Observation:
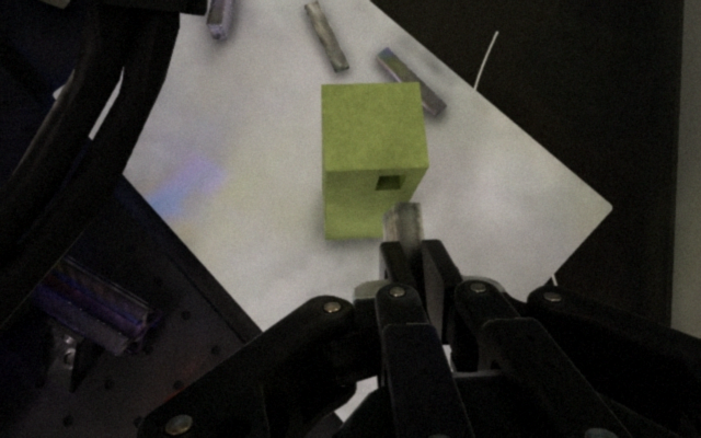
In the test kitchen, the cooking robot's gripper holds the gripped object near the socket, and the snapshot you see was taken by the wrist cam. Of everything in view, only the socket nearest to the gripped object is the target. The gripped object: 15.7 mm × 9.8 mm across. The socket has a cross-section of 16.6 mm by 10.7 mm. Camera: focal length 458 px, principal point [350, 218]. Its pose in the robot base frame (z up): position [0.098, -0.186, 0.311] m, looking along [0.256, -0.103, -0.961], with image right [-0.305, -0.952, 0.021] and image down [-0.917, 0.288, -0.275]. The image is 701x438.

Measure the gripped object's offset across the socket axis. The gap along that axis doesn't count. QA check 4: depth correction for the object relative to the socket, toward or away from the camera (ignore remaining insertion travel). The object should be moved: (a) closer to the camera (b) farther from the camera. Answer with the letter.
a
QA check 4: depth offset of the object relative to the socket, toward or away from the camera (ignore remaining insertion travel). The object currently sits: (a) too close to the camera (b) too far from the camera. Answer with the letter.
b
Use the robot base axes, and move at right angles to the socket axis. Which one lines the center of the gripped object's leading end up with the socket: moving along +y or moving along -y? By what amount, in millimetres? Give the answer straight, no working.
+y, 3.4 mm
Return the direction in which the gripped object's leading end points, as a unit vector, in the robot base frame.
[0.96, -0.26, -0.09]
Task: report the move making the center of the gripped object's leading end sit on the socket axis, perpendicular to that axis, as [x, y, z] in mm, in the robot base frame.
[0.8, 3.4, 2.7]
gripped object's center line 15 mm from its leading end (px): [404, 244]
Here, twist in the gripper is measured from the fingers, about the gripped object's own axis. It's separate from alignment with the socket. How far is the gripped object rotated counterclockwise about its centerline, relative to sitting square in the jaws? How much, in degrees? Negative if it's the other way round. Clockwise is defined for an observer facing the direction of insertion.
-17
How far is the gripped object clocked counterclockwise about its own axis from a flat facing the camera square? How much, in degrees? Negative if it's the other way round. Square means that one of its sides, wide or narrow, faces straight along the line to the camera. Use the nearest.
-26
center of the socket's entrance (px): [390, 183]
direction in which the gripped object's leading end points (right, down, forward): [-0.05, -0.93, 0.35]
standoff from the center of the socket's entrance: 10.0 mm
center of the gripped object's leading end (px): [400, 208]
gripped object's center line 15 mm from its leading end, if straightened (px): [404, 245]
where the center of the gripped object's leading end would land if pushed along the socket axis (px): [398, 184]
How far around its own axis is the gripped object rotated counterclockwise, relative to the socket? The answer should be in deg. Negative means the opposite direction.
-15
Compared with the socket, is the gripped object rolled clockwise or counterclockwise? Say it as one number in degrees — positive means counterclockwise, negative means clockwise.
-15
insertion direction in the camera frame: [-0.07, -0.96, 0.27]
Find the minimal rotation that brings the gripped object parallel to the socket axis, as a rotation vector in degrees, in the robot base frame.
[-1, -5, 1]
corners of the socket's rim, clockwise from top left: [379, 175], [407, 174], [400, 189], [374, 190]
